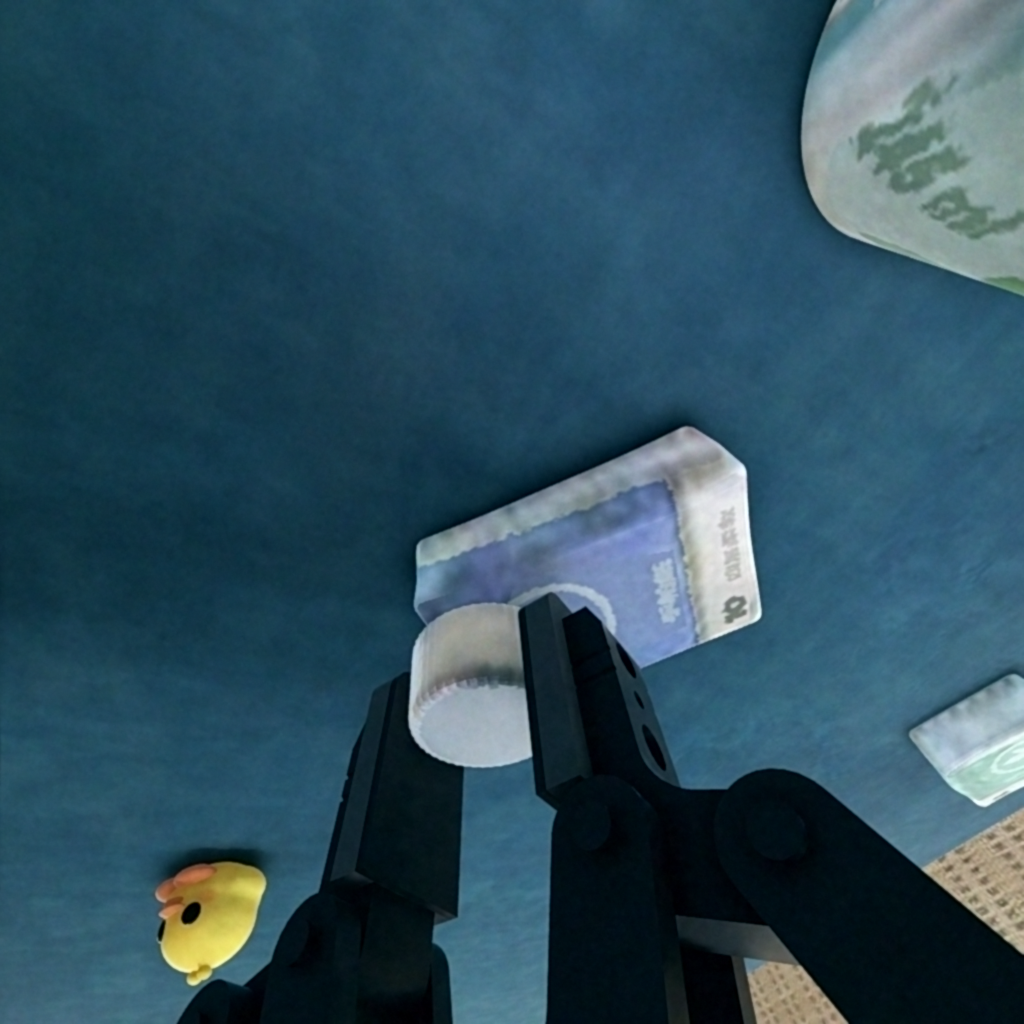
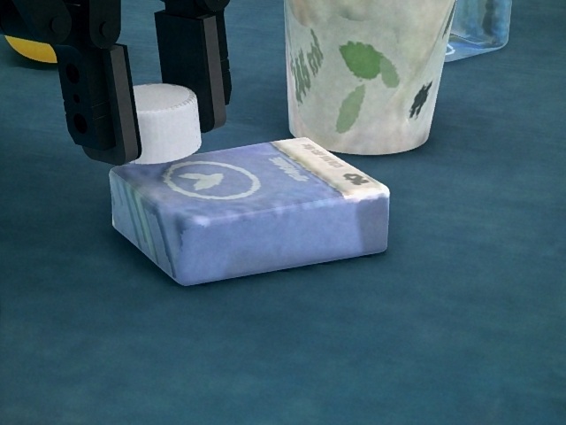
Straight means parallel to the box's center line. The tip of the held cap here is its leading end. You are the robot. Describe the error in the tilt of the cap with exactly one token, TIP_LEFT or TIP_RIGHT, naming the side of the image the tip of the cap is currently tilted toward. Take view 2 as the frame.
TIP_RIGHT
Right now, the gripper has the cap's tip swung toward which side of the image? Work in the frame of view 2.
Right
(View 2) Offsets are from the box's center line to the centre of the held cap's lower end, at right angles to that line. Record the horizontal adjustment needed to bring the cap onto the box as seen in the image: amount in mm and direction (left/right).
30 mm right
